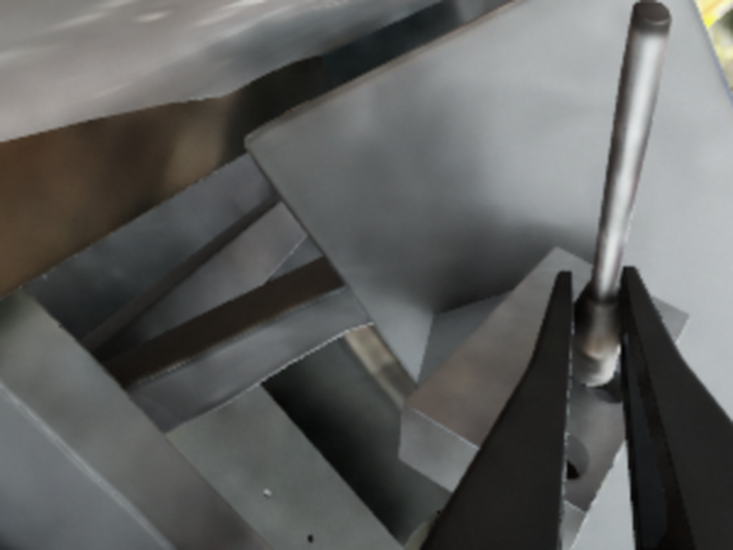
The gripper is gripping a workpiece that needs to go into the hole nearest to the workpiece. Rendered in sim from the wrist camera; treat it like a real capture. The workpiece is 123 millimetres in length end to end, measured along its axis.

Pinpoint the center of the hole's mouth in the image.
(605, 383)
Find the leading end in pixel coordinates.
(589, 364)
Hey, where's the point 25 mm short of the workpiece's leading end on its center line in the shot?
(595, 330)
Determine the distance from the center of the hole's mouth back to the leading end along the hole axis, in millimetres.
4 mm
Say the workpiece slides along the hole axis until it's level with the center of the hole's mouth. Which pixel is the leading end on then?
(586, 372)
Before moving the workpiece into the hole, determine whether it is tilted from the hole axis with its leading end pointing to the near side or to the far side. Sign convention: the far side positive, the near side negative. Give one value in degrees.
+21
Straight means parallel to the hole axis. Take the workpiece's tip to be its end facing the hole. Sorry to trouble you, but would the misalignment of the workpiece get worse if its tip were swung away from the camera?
Yes
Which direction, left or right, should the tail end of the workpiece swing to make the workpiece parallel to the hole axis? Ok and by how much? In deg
right, 3°
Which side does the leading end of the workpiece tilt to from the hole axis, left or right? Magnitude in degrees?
right, 3°
